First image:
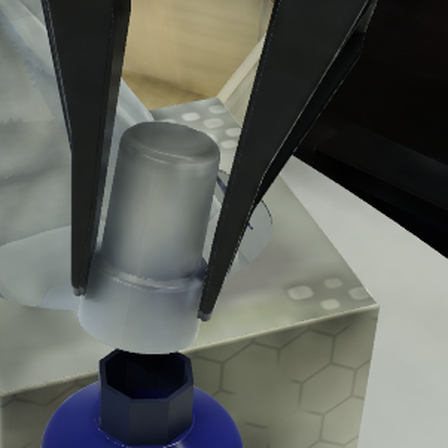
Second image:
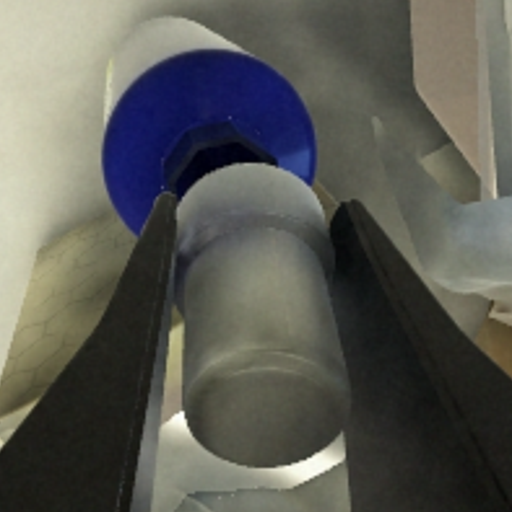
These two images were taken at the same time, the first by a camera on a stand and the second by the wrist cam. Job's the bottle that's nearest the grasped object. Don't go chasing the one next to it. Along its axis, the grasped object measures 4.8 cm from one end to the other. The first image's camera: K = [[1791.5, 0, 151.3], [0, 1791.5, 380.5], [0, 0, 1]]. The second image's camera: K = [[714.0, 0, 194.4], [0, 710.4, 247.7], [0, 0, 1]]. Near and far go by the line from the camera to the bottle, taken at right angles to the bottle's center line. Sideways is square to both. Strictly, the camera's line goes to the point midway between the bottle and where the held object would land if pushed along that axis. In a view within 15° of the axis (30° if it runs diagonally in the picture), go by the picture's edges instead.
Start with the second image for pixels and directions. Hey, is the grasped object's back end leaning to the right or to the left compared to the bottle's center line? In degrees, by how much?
Left, 11 degrees
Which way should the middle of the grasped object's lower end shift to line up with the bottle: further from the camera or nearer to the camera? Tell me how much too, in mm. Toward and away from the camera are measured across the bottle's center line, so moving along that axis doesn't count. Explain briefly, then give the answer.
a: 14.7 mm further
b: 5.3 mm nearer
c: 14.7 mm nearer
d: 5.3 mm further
The second image: leading end at (248, 231), bottle at (226, 192)
The first image: leading end at (137, 324), bottle at (145, 371)
Let g be the gap along the axis, d the offset away from the second image's camera, and s the offset to the right in the second image
s ≈ 0.3 mm
In the second image it looks 8.4 mm out along the axis: 0.32 g + 0.95 d = 8.4
In the first image it looks 11.1 mm out along the axis: 0.76 g + 0.6 d - 0.25 s = 11.1
Solving: g = 10.5 mm, d = 5.3 mm
Answer: b
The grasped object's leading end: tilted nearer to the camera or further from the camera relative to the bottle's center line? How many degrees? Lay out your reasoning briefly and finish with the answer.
Leading end at (248, 231)
30 mm back along its center line: (260, 332)
If it were straight, that would be at (283, 298)
The difference has a component of 22.4 px further from the camera
At about 5.82 px/mm, that's 22.4 / 5.82 = 3.8 mm
Its back end leans asin(3.8 / 30) = 7° that way, so its leading end points nearer to the camera
Answer: Nearer, 7 degrees
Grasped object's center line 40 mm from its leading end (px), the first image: (164, 169)
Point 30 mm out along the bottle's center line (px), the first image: (150, 271)
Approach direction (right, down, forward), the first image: [-0.03, 0.76, 0.65]
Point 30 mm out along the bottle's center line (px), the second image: (254, 245)
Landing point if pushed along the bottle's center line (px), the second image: (239, 214)
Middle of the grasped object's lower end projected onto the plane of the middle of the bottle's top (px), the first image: (136, 358)
